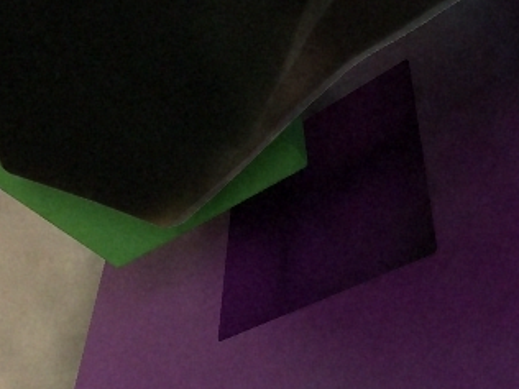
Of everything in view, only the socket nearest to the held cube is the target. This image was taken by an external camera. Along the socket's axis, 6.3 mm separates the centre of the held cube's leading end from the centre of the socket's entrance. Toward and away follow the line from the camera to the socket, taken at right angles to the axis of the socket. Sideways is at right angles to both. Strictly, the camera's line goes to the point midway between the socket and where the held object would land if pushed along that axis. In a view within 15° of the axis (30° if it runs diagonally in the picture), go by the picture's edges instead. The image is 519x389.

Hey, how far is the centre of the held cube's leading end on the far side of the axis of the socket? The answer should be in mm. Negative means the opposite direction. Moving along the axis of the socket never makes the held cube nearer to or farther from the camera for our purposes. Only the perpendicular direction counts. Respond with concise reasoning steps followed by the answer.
Leading end at (213, 153), socket at (315, 197)
Gap along the axis ≈ 6.3 mm
Pushed straight in, it lands at (243, 177)
Its miss has a component of 67.7 px away from the camera
Scale that way ≈ 3.4 px/mm
Offset = 67.7 / 3.4 = 19.9 mm
Final answer: 19.9

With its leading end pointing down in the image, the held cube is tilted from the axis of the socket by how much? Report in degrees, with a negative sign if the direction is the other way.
8

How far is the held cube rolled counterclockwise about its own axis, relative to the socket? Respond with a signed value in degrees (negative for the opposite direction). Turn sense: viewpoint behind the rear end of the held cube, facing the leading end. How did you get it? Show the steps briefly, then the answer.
Across its leading end, its midline runs from (132, 201) to (301, 99)
Matched to the socket, that would run from (135, 191) to (301, 109)
So it's rolled about 9° counterclockwise
Final answer: 9

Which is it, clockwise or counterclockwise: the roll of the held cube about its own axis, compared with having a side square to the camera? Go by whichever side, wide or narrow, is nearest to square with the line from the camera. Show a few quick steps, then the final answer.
Across its leading end, its midline runs from (132, 201) to (301, 99)
Square to the camera, that would run from (134, 224) to (291, 82)
So it's rolled about 24° clockwise
Final answer: clockwise

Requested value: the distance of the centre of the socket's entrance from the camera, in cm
8.0 cm
